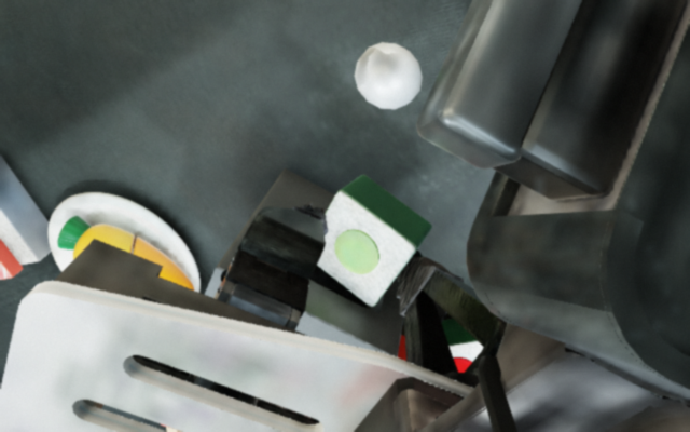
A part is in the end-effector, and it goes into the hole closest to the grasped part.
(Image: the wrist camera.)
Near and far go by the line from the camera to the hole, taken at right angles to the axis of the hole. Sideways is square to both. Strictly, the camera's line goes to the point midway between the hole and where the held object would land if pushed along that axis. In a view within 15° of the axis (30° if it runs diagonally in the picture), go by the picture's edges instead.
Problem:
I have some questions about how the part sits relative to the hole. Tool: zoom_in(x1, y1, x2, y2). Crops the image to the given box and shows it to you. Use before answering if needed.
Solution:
zoom_in(260, 190, 420, 350)
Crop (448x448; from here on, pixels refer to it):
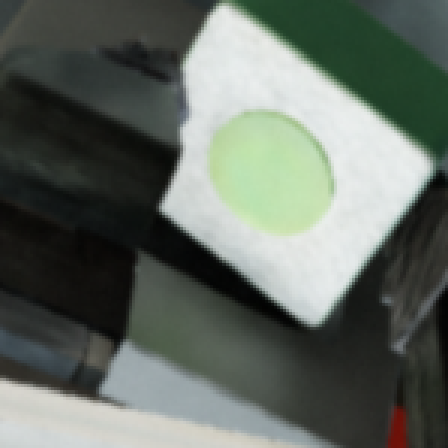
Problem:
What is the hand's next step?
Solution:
Turn the part 16° counterclockwise, as seen from its tail end. Then slide it straight in.
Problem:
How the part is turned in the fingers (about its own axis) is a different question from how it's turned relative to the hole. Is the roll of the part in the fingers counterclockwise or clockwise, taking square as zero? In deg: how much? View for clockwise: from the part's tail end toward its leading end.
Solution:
23° clockwise
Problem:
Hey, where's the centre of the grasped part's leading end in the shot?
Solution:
[244, 222]
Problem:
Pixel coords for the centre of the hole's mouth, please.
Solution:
[234, 236]
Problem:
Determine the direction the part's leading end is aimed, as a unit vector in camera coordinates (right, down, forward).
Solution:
[-0.43, 0.72, 0.55]
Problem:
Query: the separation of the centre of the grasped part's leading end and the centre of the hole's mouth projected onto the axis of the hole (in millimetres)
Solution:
3.6
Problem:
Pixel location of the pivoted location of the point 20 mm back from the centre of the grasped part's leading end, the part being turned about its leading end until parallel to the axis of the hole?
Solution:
[302, 134]
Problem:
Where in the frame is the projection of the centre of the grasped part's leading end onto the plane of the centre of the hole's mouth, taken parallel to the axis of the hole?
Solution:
[235, 237]
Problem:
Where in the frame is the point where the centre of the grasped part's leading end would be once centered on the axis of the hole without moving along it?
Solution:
[244, 221]
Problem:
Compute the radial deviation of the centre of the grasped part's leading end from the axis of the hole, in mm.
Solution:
0.2
